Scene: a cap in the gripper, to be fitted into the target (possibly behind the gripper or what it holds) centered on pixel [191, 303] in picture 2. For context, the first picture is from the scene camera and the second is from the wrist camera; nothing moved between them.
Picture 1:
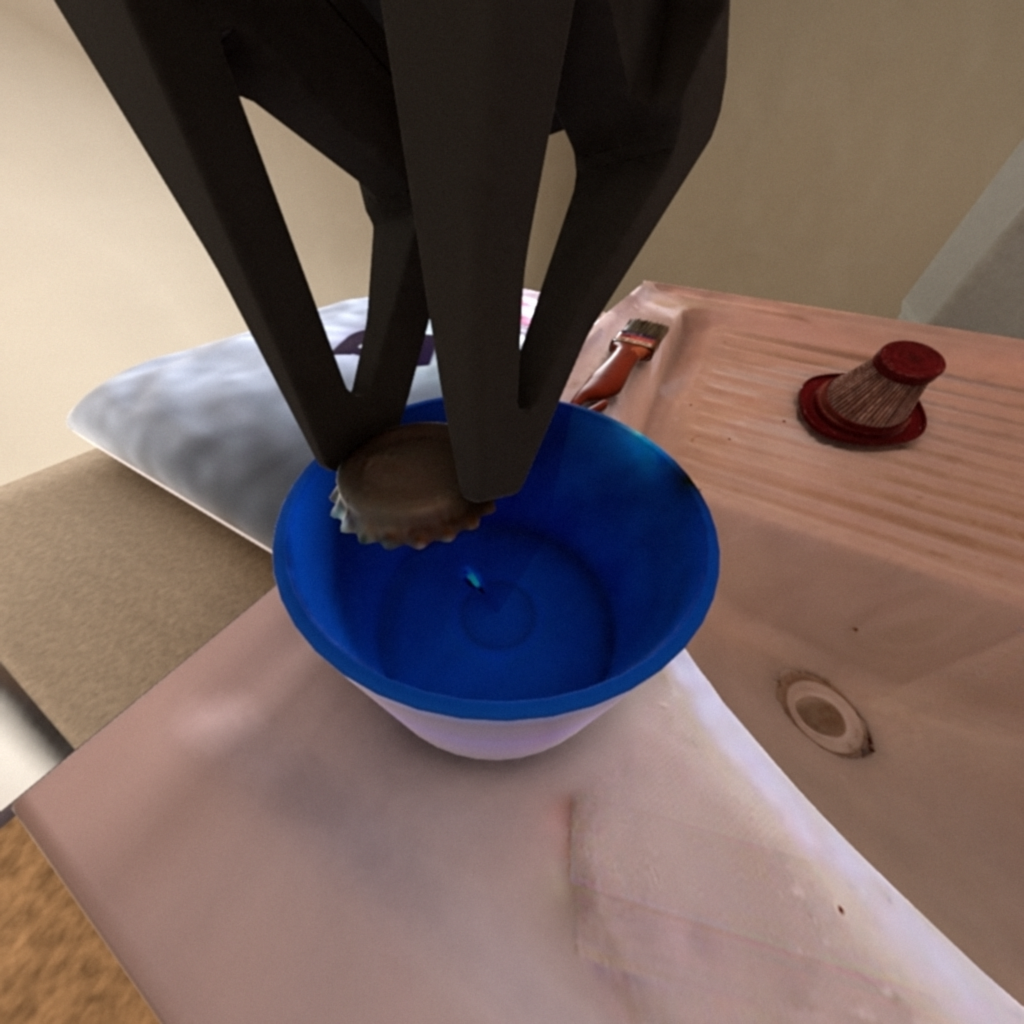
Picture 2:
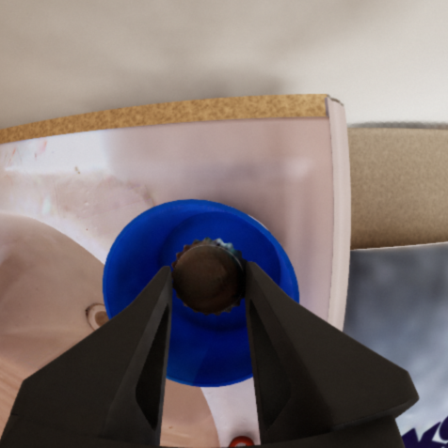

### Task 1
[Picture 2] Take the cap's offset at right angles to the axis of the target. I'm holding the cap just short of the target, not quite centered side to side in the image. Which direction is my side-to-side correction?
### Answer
Leftward.

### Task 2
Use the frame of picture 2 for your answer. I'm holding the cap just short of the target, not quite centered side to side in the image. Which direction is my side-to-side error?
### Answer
Rightward.

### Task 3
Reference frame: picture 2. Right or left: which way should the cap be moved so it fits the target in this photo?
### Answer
left

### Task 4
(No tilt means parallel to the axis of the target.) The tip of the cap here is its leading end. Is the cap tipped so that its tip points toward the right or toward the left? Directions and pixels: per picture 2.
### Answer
Its tip points toward the left.

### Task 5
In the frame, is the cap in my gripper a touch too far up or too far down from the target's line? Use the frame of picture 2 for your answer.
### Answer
up
